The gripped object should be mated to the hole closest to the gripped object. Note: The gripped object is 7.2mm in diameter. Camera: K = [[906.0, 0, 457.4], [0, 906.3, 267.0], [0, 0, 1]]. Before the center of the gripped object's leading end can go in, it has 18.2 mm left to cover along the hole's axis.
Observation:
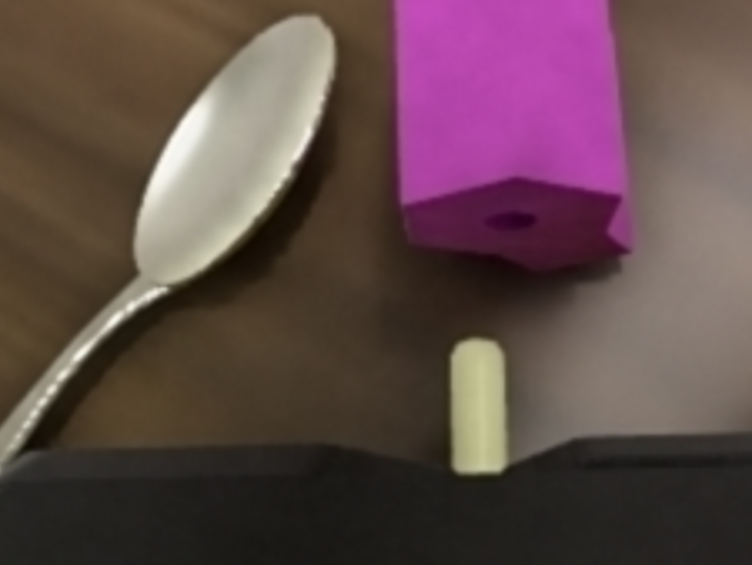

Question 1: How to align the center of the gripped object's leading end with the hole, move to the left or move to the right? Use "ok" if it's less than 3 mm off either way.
right
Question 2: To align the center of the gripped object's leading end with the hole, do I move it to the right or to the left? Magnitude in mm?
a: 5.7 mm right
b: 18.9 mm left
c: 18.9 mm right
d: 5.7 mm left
a
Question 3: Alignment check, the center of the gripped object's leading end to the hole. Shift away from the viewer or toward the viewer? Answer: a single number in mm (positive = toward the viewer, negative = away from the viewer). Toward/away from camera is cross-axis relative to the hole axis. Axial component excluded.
-1.7
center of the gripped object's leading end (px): x=477, y=342
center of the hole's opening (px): x=510, y=221
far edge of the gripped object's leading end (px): x=477, y=349
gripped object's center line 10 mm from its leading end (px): x=478, y=413
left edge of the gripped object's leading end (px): x=453, y=343
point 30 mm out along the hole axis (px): x=522, y=426
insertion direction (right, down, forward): [-0.04, -0.96, 0.28]
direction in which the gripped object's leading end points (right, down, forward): [-0.02, -0.93, 0.37]
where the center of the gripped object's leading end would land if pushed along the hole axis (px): x=471, y=219
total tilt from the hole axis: 6°
